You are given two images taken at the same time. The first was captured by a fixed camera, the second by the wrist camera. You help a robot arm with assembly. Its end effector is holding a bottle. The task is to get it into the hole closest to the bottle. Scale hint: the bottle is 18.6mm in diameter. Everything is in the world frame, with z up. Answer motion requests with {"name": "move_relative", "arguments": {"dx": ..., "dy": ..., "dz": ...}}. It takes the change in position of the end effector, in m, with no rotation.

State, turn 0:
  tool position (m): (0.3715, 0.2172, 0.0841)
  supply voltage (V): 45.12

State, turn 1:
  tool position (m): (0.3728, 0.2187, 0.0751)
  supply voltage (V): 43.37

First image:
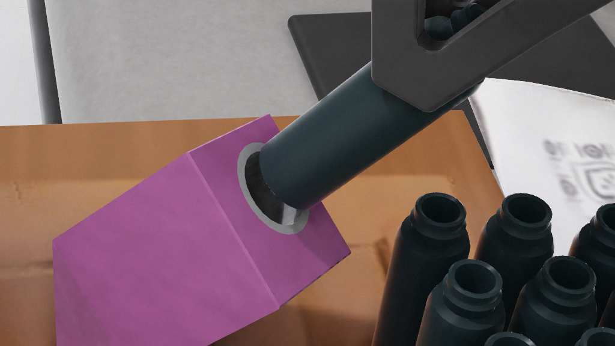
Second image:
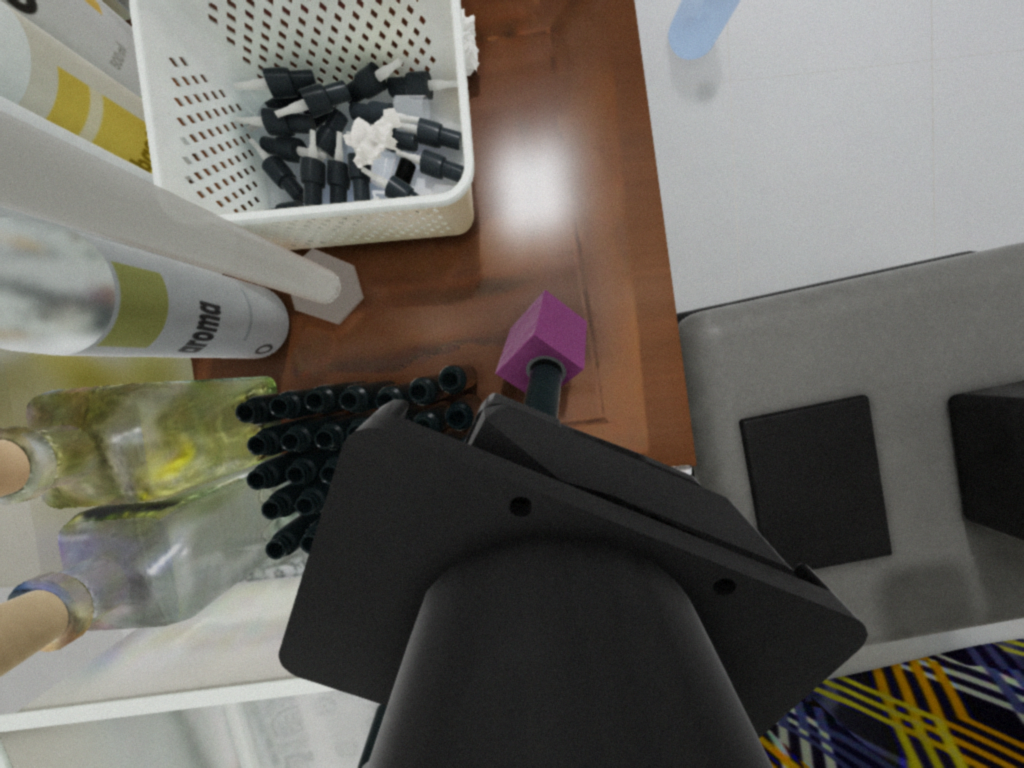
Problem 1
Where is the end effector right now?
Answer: (0.3728, 0.2187, 0.0751)
